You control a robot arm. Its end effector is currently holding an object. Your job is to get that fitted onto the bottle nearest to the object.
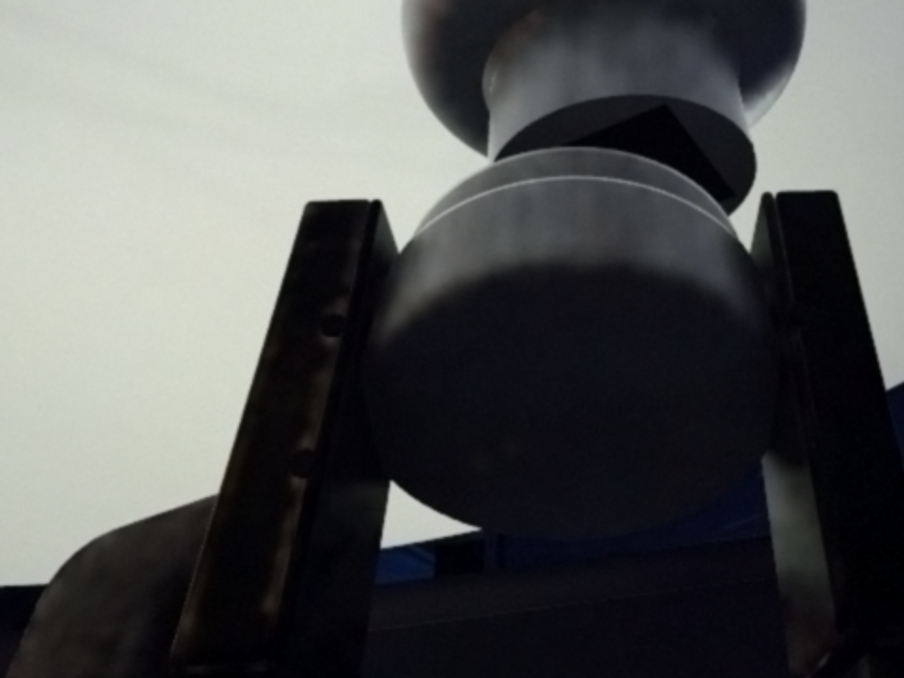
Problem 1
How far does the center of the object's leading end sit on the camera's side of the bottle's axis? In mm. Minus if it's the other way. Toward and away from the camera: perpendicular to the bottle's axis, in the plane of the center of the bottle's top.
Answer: -0.1

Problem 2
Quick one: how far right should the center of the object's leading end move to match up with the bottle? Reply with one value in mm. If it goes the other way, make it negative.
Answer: +6.2

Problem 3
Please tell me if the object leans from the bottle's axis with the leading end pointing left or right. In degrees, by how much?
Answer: right, 3°

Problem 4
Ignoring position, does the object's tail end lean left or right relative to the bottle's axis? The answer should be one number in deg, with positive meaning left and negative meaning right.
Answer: +3

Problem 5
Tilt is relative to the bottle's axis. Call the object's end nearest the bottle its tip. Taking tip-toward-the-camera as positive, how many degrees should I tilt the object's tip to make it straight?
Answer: 15 degrees

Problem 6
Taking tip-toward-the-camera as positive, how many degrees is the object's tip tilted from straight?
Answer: -15 degrees
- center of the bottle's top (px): (623, 184)
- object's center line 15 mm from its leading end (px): (574, 401)
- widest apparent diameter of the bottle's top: 272 px
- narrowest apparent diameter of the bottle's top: 161 px
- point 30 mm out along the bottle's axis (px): (651, 445)
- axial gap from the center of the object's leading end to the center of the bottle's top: 12.3 mm
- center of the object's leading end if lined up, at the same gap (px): (633, 276)
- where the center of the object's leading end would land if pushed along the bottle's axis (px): (571, 189)
